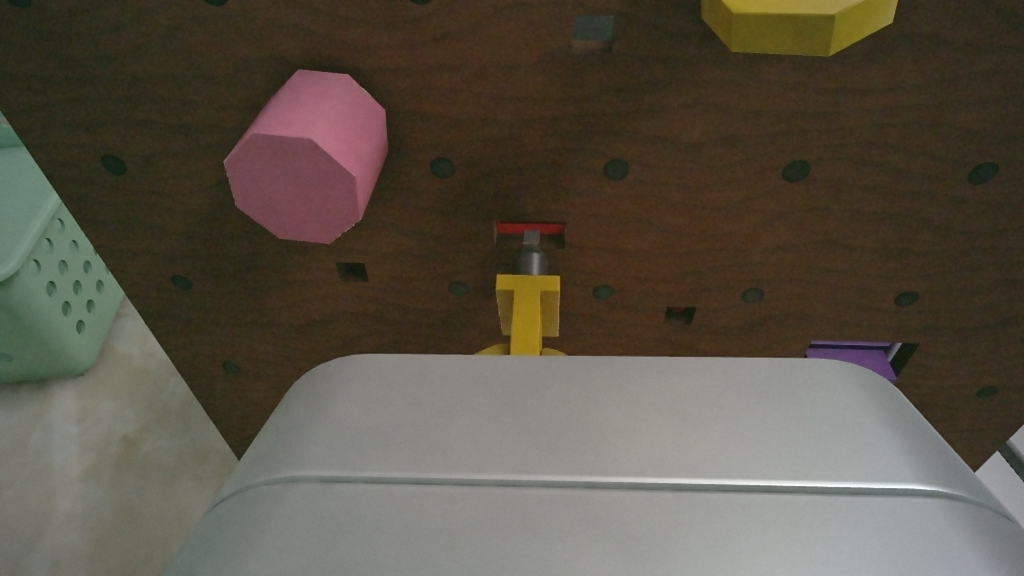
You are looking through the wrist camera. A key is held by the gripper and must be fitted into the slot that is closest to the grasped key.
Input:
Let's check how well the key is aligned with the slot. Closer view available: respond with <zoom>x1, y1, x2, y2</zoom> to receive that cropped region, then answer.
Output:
<zoom>450, 180, 660, 390</zoom>
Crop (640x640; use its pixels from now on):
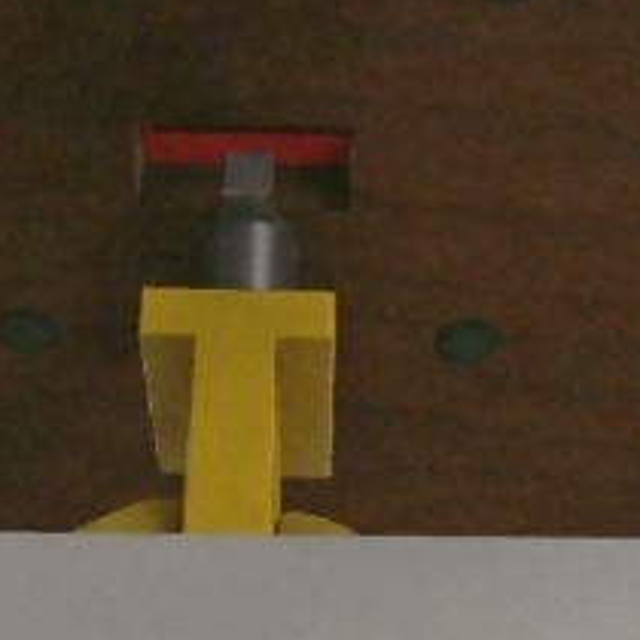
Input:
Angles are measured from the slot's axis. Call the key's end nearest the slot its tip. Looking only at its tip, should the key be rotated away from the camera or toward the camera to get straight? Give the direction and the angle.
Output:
Away from the camera, 16°
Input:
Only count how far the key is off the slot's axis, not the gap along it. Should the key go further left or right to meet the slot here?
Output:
left
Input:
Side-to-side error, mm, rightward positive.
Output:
0.8 mm
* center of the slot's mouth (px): (242, 167)
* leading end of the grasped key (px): (250, 205)
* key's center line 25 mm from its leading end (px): (236, 485)
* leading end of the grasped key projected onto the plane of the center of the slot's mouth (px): (252, 171)
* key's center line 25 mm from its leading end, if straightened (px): (236, 435)
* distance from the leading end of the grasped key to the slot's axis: 0.9 mm
